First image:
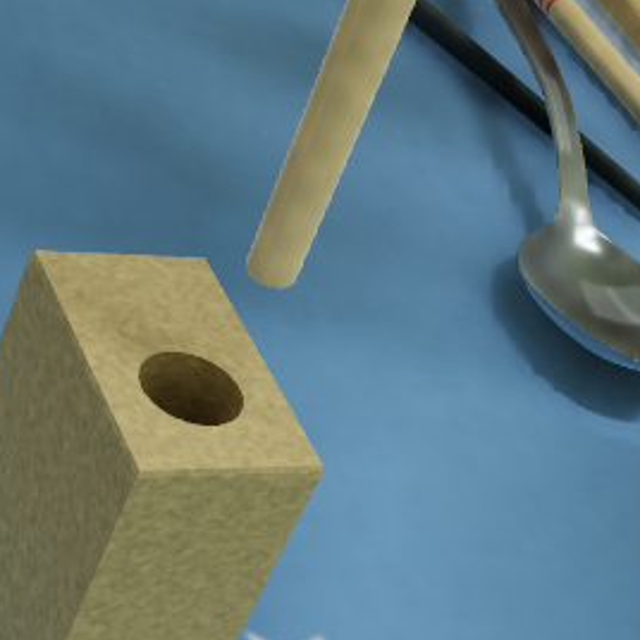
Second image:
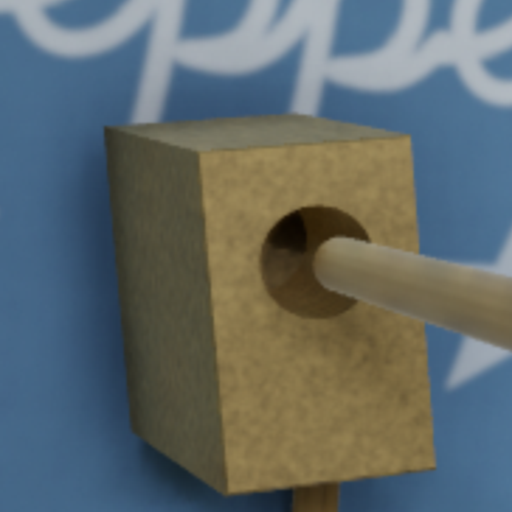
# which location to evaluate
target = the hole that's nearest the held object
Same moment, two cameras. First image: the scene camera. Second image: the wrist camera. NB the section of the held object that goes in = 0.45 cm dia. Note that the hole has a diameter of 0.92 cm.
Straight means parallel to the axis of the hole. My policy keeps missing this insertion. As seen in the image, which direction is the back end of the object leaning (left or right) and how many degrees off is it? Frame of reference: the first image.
Left, 2 degrees
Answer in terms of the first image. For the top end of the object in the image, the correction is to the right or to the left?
right
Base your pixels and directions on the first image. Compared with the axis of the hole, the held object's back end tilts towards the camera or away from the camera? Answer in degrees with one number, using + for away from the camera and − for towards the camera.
-1
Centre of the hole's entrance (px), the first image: (191, 388)
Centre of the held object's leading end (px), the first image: (268, 275)
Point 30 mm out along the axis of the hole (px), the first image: (322, 89)
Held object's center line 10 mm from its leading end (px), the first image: (310, 173)
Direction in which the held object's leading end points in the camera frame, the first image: [-0.34, 0.75, 0.56]
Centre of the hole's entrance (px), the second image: (317, 262)
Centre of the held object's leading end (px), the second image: (338, 263)
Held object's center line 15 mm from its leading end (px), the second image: (399, 281)
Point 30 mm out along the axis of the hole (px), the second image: (421, 299)
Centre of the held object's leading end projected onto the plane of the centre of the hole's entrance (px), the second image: (296, 249)
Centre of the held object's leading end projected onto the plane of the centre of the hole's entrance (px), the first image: (213, 398)
